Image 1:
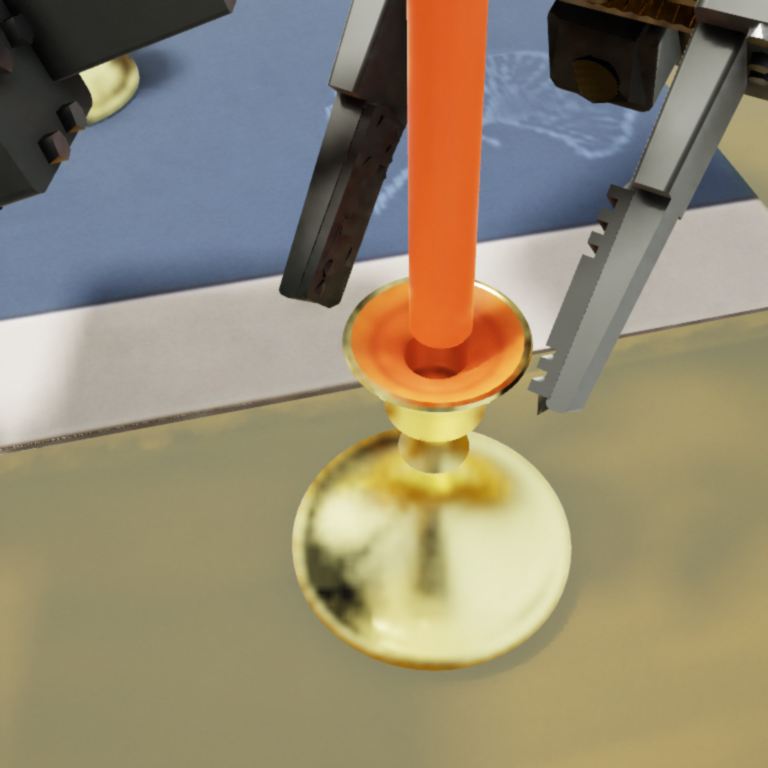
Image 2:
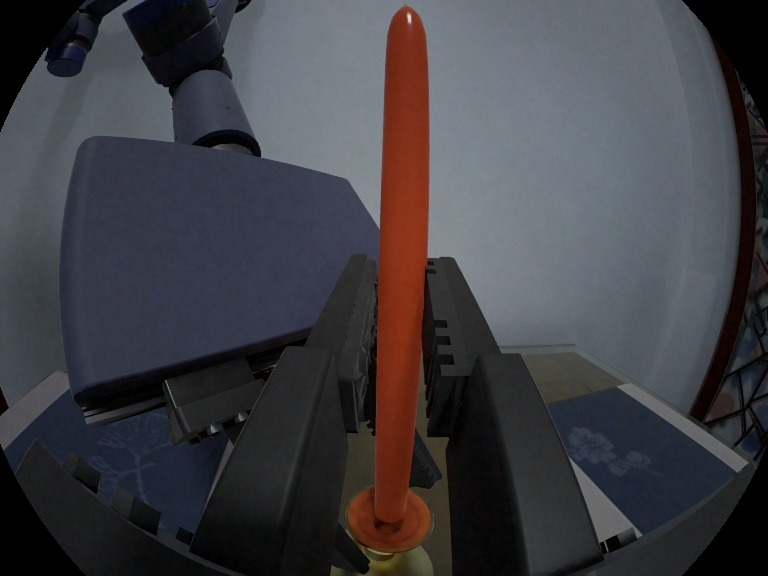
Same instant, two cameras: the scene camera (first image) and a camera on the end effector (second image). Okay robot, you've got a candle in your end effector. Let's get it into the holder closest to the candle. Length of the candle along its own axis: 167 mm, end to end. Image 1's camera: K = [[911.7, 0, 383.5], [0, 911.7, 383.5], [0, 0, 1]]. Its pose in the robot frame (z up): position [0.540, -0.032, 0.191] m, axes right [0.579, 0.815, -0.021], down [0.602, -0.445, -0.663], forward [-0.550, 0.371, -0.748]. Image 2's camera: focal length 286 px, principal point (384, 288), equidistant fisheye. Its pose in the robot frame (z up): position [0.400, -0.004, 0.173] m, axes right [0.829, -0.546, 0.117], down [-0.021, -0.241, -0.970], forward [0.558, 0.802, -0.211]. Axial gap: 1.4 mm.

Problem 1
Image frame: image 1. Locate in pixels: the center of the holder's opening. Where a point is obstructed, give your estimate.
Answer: (437, 336)

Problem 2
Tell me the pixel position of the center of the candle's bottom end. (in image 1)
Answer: (440, 330)

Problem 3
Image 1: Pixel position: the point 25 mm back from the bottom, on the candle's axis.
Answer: (443, 212)

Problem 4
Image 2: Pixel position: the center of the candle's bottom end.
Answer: (389, 511)

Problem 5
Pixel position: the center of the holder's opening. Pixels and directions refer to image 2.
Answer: (389, 514)

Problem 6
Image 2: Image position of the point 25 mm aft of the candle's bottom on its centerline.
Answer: (392, 473)

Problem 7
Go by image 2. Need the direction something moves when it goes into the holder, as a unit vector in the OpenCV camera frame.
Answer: [-0.12, 0.97, 0.21]

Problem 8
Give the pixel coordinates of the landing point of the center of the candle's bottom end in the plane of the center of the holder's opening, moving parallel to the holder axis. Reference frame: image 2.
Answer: (389, 513)

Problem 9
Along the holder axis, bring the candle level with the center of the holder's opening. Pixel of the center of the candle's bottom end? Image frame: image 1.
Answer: (440, 335)

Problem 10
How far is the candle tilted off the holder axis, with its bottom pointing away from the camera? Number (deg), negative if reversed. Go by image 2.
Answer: 1

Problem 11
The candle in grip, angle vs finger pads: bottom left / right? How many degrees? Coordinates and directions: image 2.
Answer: 0°

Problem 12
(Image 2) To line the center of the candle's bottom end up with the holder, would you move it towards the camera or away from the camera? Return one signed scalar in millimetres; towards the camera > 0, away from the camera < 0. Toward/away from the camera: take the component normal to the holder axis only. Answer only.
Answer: 0.6

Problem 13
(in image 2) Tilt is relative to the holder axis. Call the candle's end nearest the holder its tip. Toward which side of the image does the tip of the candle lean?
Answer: Right

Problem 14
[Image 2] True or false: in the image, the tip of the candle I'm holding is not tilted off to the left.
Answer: True

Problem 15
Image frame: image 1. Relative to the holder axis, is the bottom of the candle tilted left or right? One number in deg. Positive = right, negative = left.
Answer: 1
